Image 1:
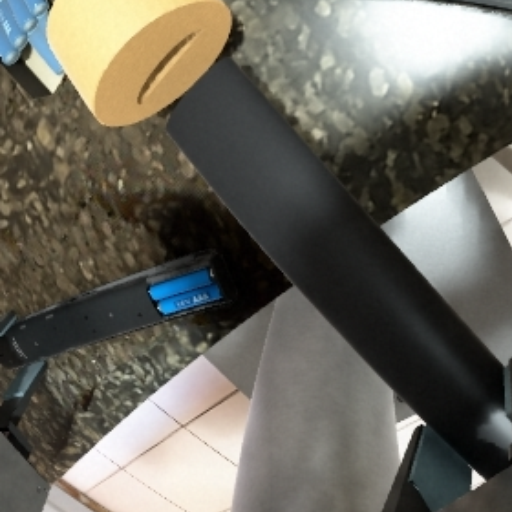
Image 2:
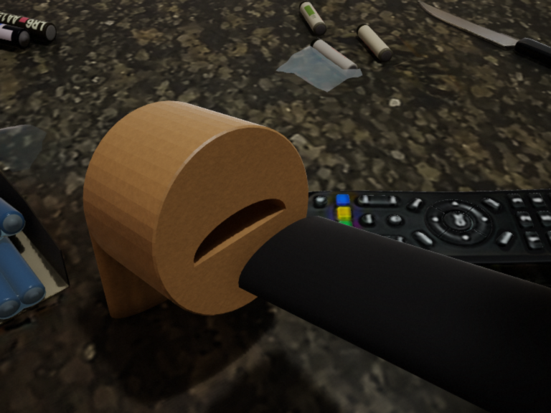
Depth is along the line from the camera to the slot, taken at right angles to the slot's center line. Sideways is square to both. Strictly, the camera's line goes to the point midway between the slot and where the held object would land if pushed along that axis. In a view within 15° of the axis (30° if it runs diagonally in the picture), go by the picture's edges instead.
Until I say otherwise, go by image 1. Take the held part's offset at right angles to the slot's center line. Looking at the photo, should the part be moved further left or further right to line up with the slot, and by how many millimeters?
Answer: Further left, 2 mm
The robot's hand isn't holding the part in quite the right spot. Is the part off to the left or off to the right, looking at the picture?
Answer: It's off to the right.
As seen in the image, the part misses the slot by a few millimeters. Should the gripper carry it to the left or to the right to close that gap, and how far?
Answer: To the left, 2 mm
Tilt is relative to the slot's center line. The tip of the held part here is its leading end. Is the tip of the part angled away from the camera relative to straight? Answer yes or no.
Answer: yes
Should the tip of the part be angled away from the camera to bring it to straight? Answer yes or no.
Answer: no
